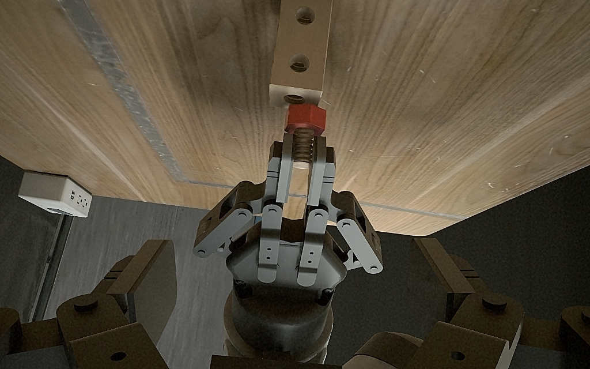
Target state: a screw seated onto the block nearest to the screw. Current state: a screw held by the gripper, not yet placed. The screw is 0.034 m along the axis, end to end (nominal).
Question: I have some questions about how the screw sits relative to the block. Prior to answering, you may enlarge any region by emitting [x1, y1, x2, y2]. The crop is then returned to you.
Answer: [260, 40, 400, 180]
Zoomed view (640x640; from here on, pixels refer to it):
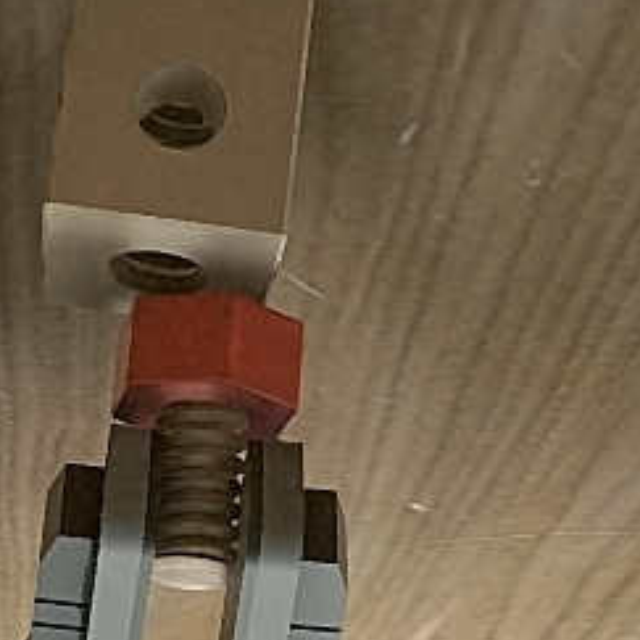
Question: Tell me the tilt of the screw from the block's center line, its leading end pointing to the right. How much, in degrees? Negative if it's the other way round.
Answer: -2
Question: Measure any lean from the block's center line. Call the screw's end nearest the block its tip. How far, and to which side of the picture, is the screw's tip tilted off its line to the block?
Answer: 2° to the left
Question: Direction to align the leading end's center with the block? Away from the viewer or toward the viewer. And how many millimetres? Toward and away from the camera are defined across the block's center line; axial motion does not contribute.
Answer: Toward, 4.9 mm
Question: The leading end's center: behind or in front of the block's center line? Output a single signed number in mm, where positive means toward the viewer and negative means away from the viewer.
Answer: -4.9
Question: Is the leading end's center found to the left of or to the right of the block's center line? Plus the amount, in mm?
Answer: Right, 7.6 mm
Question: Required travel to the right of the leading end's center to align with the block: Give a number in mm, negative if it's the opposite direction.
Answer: -7.6
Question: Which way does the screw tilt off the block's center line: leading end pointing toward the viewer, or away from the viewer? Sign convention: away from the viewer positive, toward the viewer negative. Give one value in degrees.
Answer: -1
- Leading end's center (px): (210, 326)
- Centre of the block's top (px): (157, 273)
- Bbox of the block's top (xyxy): [38, 206, 287, 334]
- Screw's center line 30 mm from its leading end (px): (191, 548)
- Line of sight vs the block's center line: 66°
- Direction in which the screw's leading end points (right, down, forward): [0.09, -0.97, 0.24]
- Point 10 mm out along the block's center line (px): (148, 346)
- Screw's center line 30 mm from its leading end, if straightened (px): (185, 547)
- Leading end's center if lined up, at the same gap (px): (153, 304)
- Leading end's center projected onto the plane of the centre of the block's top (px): (214, 296)
